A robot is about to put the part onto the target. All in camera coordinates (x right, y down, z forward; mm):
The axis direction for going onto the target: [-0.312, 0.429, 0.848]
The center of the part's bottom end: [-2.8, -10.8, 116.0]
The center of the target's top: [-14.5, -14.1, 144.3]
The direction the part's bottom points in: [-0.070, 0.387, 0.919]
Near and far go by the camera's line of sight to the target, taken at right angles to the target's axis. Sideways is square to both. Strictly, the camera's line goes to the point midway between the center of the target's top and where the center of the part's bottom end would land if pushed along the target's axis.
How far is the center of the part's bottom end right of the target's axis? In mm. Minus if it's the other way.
9.0
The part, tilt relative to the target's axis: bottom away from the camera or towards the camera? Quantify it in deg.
away, 9°
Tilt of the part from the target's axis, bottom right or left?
right
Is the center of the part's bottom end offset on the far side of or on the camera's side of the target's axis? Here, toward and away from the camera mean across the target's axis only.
camera's side
